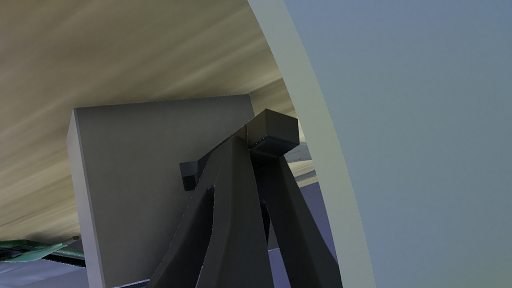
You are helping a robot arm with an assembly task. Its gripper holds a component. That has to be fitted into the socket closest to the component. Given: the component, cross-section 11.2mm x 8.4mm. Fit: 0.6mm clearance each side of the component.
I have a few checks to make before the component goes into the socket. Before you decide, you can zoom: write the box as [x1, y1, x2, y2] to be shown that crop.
[180, 90, 310, 220]
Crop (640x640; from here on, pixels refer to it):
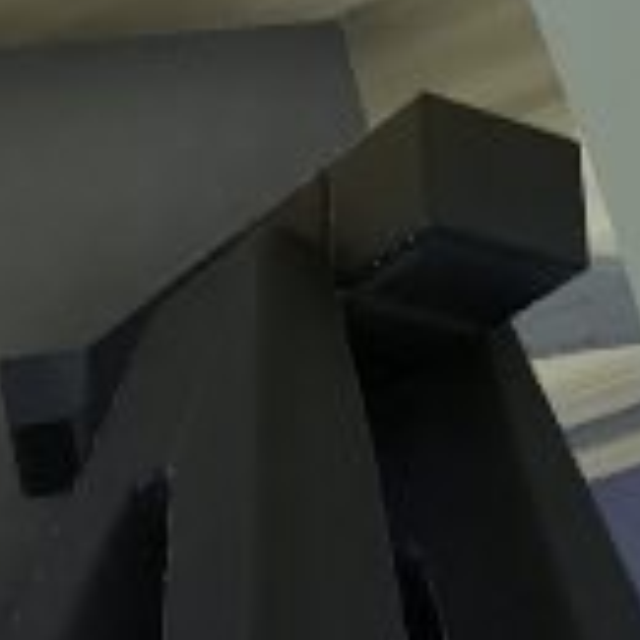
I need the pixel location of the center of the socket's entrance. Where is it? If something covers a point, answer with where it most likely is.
(97, 416)
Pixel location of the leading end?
(157, 421)
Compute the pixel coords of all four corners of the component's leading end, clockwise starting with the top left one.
(83, 345), (229, 380), (230, 495), (80, 464)
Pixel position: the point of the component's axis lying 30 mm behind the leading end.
(418, 241)
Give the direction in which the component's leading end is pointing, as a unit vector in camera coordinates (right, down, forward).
[-0.56, 0.39, 0.73]
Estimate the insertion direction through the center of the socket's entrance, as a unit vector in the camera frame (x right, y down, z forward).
[-0.40, 0.30, 0.87]
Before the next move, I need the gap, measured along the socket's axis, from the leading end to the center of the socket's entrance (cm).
0.43 cm
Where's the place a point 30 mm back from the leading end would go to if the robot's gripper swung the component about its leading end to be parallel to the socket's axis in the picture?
(330, 289)
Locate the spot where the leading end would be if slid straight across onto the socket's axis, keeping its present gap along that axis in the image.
(116, 400)
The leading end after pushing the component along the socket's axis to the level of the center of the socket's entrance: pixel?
(137, 436)
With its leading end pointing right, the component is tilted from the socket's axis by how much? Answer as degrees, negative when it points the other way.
-11
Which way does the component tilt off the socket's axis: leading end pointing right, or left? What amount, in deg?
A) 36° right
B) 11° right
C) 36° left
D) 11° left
D
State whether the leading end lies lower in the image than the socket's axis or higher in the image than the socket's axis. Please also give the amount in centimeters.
lower, 0.11 cm
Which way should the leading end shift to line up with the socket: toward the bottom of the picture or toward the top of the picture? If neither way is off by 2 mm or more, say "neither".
neither
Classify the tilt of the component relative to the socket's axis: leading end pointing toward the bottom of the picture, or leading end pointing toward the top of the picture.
down
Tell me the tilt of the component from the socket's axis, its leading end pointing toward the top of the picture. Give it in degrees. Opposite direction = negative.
-8
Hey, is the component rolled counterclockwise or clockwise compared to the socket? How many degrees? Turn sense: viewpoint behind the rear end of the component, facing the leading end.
clockwise, 17°
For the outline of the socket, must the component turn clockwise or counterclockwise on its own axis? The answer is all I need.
counterclockwise
